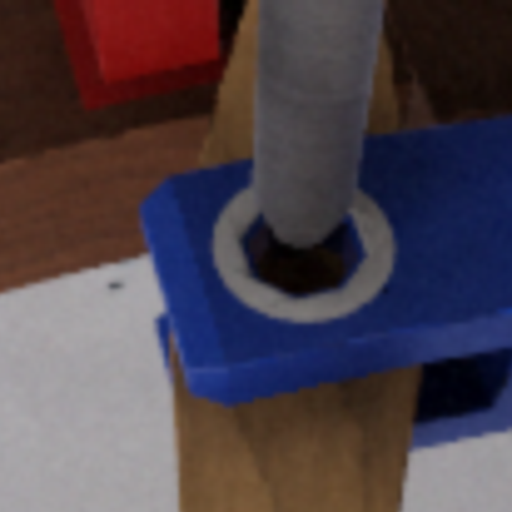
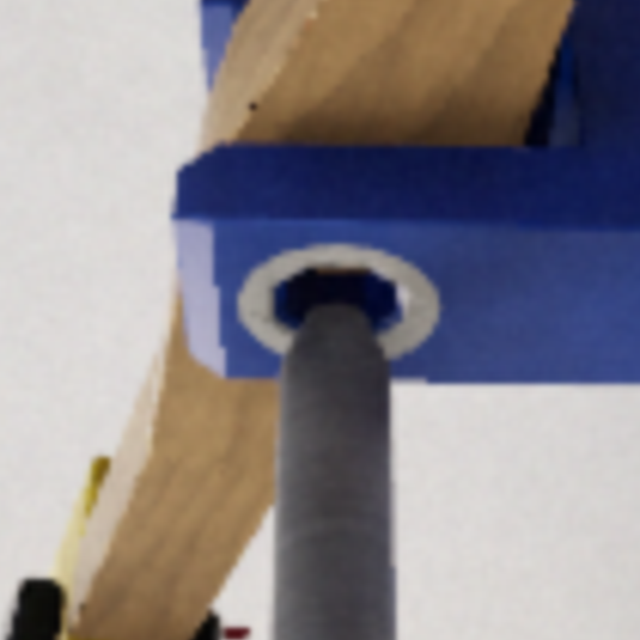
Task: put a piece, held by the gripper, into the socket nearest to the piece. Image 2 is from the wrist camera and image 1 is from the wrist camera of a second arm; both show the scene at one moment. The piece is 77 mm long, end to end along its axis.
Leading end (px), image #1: (300, 227)
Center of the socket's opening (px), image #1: (303, 245)
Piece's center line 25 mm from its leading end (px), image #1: (319, 19)
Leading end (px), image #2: (335, 320)
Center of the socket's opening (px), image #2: (338, 307)
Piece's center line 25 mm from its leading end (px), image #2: (333, 616)
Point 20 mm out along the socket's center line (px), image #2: (332, 544)
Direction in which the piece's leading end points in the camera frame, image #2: [0.04, -0.68, 0.73]
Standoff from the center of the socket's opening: 1.8 mm
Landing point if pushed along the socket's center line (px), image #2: (336, 301)
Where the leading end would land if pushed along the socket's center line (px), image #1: (299, 237)
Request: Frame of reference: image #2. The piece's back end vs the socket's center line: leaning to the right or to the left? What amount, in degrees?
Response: Right, 1°
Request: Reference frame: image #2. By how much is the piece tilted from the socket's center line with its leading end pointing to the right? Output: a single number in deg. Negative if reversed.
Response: -1
